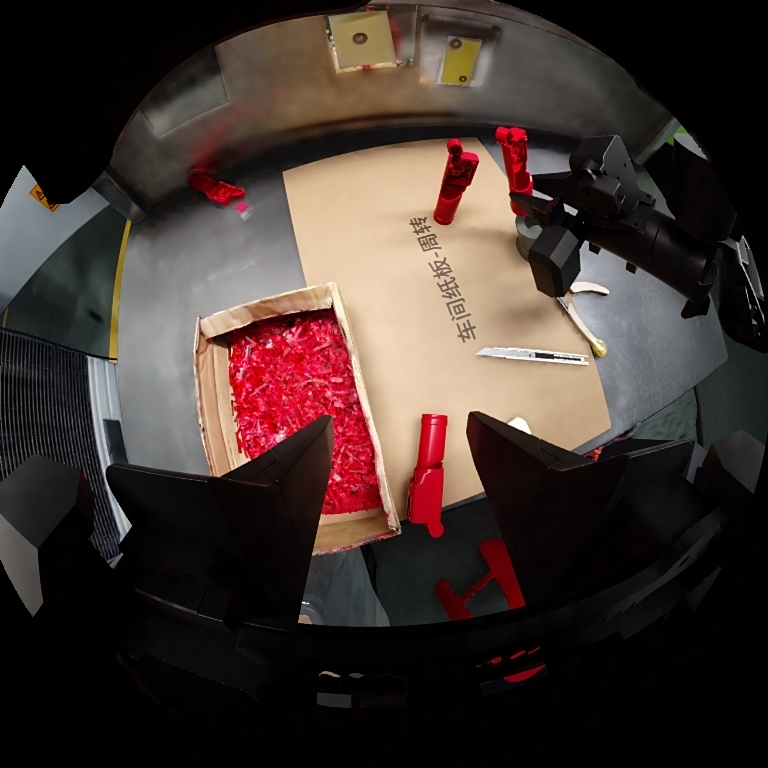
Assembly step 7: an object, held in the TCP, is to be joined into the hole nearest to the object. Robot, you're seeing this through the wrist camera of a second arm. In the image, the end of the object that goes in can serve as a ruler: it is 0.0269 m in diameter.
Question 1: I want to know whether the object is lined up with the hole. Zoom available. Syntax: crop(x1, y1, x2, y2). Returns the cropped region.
crop(460, 140, 580, 260)
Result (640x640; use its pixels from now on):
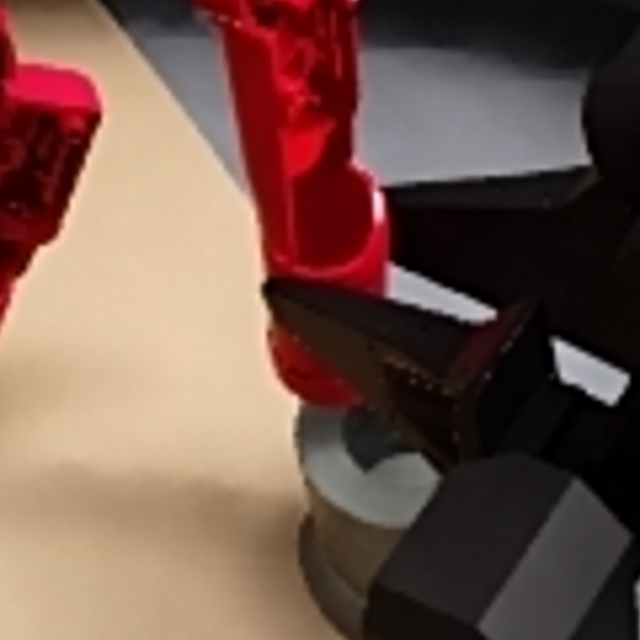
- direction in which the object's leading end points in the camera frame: [0.41, 0.08, 0.91]
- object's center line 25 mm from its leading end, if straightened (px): (311, 293)
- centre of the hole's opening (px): (404, 432)
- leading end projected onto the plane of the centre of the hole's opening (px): (335, 392)
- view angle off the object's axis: 38°
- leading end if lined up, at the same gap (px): (400, 404)
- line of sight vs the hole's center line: 36°

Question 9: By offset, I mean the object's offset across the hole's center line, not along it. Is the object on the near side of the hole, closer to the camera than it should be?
No
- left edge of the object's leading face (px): (271, 366)
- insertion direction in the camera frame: [0.52, 0.09, 0.85]
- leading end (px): (329, 363)
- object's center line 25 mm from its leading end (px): (326, 293)

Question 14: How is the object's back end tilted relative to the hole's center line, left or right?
right
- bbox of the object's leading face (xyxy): [271, 320, 386, 409]
